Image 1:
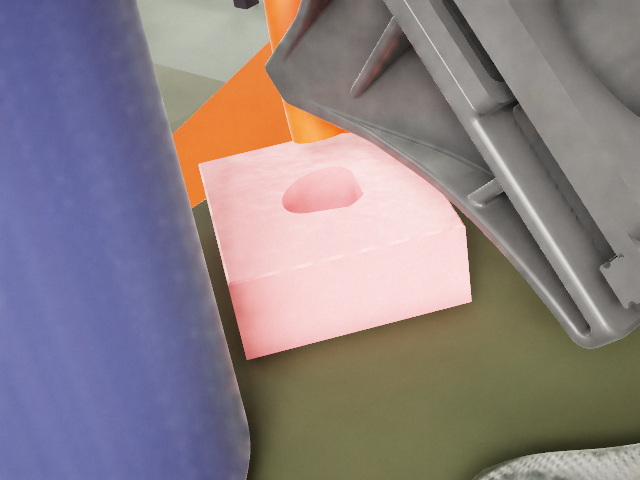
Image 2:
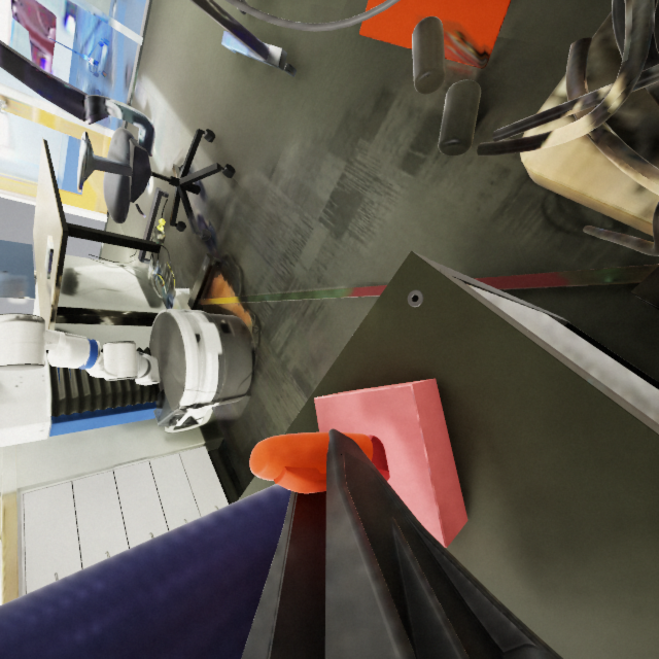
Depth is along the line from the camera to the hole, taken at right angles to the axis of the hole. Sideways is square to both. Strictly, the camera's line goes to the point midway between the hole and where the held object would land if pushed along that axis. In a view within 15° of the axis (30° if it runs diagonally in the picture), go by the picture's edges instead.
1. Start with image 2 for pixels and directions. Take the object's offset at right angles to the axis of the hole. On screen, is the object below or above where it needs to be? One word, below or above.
above
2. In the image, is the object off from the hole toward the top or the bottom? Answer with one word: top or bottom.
top
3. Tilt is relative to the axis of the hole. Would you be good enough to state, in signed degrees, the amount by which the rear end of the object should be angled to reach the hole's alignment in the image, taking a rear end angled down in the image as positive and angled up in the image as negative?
+14.7°
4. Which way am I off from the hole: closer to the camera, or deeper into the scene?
Closer to the camera.
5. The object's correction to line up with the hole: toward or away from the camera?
Away
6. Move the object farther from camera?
Yes
